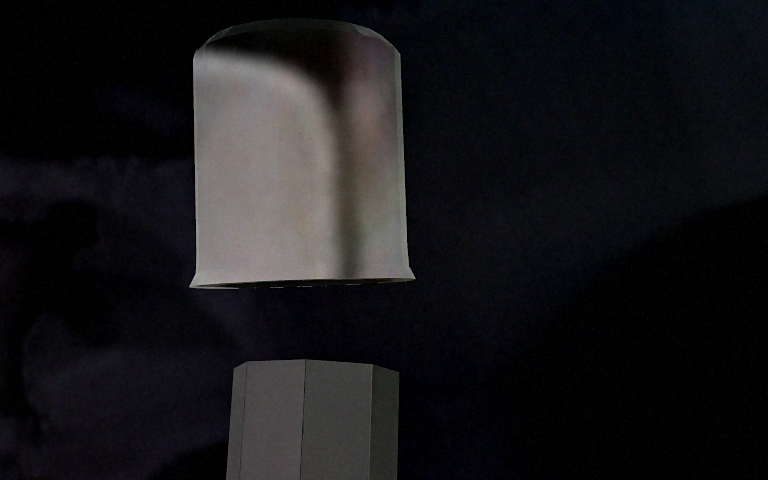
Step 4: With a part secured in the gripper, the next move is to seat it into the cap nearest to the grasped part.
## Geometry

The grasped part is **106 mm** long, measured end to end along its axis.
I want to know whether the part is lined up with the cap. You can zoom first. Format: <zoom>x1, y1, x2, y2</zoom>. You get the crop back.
<zoom>130, 100, 510, 480</zoom>
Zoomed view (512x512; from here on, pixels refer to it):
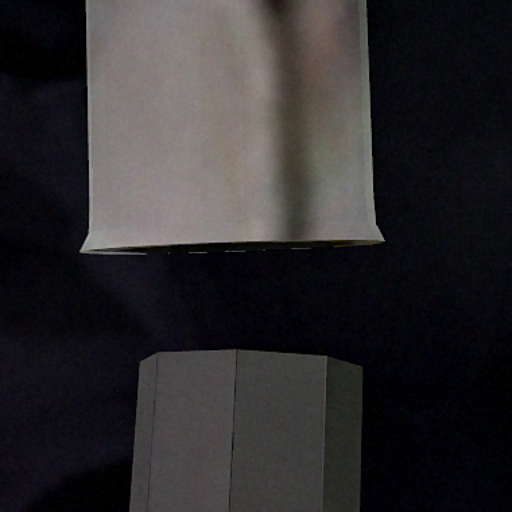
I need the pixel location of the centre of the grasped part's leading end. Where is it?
(251, 362)
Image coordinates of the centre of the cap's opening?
(235, 247)
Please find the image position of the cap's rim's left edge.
(112, 251)
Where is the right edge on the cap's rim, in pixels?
(356, 243)
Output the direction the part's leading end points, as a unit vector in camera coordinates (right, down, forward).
[0.02, -0.96, 0.27]
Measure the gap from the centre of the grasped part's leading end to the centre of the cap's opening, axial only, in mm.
9
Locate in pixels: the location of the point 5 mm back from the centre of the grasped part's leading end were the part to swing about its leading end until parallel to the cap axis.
(253, 427)
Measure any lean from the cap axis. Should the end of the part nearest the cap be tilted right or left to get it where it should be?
left
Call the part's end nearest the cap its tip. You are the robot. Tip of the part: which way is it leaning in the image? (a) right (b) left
a
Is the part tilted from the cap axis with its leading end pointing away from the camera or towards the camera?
Away
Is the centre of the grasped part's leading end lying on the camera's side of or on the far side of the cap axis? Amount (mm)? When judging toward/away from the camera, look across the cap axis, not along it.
Can't tell exactly from this view: somewhere between 5 mm to the camera's side and 8 mm to the far side. A closer look or another angle would help.
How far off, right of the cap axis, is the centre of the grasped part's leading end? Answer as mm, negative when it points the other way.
1
